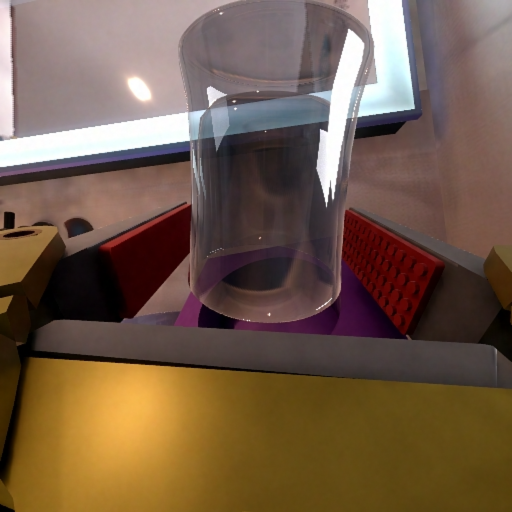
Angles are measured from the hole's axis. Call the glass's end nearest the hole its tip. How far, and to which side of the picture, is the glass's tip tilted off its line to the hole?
17° to the left
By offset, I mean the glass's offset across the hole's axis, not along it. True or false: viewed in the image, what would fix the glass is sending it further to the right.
False
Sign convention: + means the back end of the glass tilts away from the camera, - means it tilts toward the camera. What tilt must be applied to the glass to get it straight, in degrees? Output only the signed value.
-5
